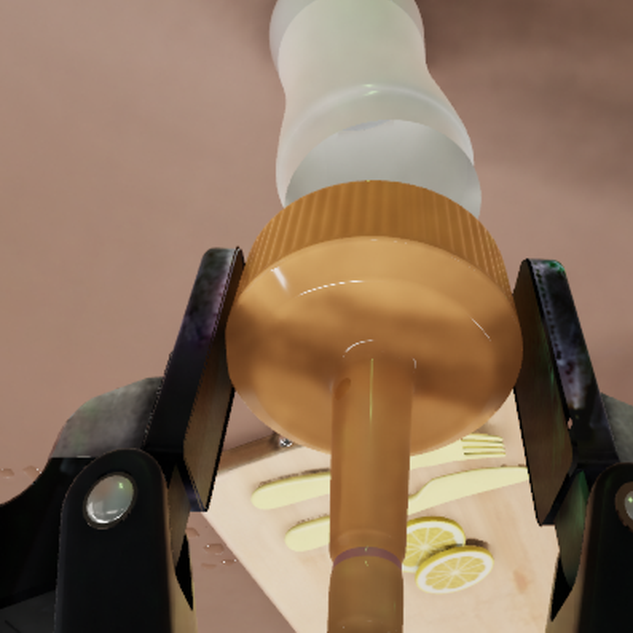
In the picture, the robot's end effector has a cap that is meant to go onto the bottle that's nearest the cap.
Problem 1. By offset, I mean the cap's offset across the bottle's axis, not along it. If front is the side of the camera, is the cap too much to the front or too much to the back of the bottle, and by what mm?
Too much to the back, 3.2 mm.
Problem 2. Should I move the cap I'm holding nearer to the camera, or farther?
I should move it nearer.
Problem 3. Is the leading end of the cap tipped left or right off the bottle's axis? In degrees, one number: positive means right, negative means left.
7
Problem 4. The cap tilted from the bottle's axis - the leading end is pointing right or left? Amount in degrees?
right, 7°
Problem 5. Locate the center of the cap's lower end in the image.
[375, 292]
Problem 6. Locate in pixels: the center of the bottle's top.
[378, 181]
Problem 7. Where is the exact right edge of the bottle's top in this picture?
[472, 163]
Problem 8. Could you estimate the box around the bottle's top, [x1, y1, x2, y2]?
[280, 91, 472, 260]
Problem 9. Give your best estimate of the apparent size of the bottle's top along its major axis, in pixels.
194 px
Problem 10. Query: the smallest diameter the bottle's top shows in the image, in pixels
167 px
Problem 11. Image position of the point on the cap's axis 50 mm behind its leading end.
[367, 559]
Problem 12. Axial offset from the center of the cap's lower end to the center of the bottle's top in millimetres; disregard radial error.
37.7 mm
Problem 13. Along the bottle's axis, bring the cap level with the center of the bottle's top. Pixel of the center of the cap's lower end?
[360, 195]
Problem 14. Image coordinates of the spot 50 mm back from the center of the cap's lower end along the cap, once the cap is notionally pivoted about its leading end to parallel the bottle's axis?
[416, 553]
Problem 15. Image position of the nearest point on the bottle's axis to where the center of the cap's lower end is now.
[398, 275]
